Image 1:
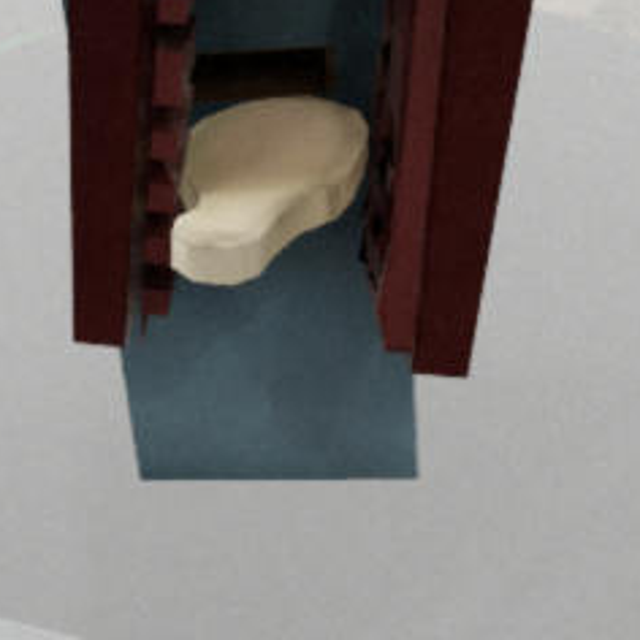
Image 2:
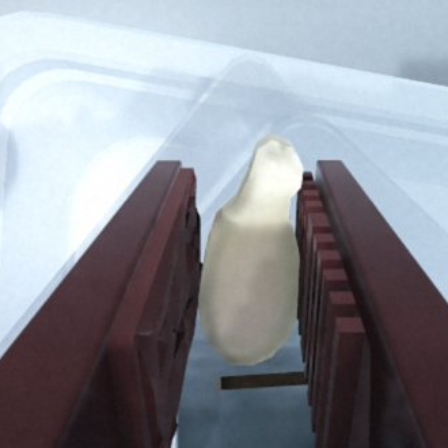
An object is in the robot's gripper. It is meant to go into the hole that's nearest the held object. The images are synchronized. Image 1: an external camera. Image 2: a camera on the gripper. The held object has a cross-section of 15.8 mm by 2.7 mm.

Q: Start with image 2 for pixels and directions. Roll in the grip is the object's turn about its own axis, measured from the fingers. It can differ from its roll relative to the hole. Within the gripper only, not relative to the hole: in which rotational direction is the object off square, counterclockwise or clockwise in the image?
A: Counterclockwise
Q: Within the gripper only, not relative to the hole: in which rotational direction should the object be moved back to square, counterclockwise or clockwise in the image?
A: Clockwise
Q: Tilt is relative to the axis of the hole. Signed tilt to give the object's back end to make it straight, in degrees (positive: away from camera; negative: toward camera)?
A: +10°
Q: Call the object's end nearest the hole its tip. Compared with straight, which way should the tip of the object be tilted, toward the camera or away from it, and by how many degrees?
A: Toward the camera, 10°
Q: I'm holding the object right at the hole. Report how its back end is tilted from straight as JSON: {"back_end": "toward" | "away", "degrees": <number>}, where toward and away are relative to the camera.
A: {"back_end": "toward", "degrees": 10}
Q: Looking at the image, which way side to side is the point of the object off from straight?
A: Left
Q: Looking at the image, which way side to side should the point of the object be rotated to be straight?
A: Right
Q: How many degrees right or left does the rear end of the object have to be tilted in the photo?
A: 8° left.
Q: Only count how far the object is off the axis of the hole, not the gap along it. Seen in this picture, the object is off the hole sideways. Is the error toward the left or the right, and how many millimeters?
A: Toward the left, 5.3 mm
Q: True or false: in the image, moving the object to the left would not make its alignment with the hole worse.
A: False
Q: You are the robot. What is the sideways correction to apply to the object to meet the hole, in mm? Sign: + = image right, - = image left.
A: +5.3 mm
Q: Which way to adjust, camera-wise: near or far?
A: Near.
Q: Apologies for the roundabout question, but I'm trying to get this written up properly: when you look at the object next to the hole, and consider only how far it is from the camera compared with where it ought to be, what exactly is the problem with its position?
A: It's too far from the camera
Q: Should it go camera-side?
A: Yes.
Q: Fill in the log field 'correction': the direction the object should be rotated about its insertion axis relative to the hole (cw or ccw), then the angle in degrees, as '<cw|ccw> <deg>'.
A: cw 2
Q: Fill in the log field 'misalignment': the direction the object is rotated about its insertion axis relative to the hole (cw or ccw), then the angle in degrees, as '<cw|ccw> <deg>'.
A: ccw 2
